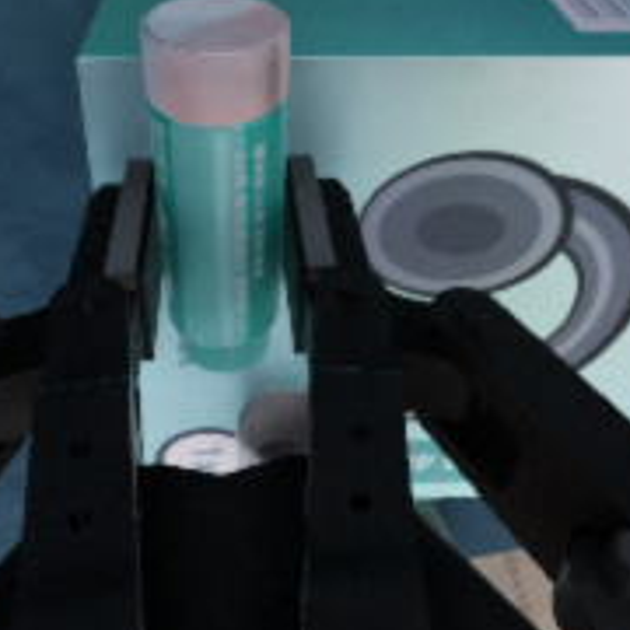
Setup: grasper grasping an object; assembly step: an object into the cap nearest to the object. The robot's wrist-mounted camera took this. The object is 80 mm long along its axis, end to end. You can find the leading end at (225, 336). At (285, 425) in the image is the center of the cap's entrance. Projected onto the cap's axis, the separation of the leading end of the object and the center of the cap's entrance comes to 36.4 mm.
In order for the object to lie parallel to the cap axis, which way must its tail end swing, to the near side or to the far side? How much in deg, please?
1.2° to the far side
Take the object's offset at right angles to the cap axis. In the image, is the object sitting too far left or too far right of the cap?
Left
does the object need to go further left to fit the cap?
no
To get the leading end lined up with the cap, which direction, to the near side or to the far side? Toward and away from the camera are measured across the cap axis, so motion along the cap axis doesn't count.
far side
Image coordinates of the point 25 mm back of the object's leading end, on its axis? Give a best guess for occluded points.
(223, 256)
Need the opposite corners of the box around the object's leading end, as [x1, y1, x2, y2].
[180, 303, 270, 373]
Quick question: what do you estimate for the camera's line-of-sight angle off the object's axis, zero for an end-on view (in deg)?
41.6
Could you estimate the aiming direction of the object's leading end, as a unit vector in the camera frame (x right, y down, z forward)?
[-0.03, 0.83, 0.56]
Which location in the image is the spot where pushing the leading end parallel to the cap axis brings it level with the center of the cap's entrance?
(228, 434)
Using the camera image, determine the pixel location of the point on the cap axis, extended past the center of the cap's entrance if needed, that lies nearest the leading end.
(289, 327)
